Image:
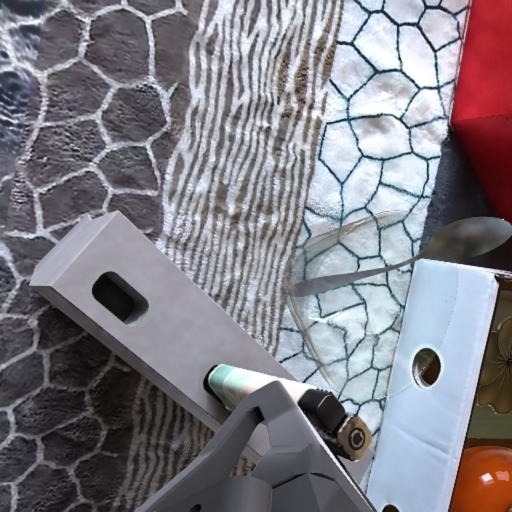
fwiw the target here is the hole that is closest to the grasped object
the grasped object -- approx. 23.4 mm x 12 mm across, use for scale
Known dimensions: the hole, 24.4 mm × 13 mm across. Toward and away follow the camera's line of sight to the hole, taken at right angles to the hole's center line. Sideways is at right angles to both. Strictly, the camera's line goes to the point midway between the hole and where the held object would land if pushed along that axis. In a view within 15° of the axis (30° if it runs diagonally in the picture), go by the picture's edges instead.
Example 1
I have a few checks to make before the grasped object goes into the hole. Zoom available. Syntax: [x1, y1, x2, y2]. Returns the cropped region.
[180, 270, 420, 510]
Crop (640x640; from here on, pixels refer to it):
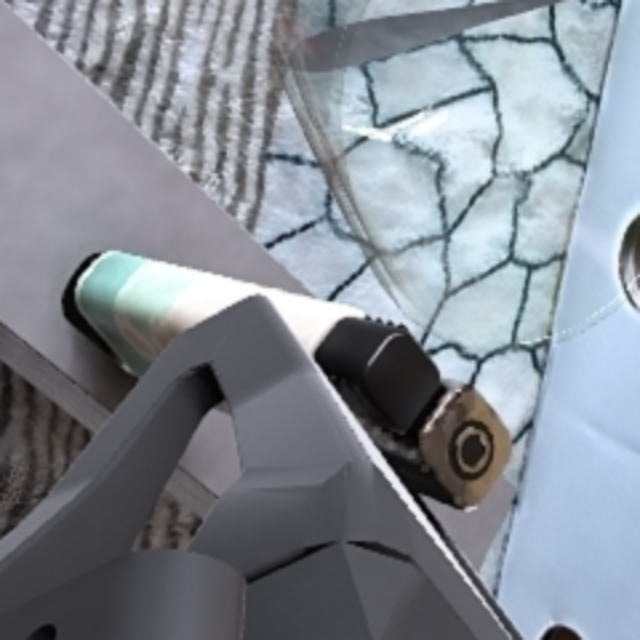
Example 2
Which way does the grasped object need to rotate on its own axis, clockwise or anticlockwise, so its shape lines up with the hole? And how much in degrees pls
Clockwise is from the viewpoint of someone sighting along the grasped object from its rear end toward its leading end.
9 deg anticlockwise
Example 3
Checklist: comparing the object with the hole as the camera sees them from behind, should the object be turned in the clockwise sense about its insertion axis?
No
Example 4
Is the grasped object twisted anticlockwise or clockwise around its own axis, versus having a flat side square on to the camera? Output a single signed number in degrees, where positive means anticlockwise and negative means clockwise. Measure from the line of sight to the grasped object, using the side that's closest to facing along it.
-27
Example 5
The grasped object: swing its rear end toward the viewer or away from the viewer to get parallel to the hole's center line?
Away
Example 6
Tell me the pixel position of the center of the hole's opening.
[122, 315]
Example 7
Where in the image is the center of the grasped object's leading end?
[130, 316]
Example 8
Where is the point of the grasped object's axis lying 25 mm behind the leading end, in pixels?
[204, 340]
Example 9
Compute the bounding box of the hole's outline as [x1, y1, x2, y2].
[61, 253, 179, 376]
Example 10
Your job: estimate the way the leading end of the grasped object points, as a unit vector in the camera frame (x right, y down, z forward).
[-0.49, 0.09, 0.87]
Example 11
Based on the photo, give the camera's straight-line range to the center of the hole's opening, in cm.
22.8 cm
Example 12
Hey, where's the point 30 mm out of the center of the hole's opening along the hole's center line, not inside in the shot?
[227, 351]
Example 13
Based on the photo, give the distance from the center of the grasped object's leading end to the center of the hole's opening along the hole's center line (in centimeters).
0.18
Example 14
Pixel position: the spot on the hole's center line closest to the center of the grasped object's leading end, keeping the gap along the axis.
[128, 317]
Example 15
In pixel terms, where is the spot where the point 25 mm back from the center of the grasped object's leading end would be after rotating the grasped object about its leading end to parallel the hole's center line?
[217, 345]
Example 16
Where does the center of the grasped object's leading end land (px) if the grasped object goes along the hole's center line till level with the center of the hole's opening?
[124, 314]
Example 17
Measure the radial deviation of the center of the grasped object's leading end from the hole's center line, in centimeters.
0.05
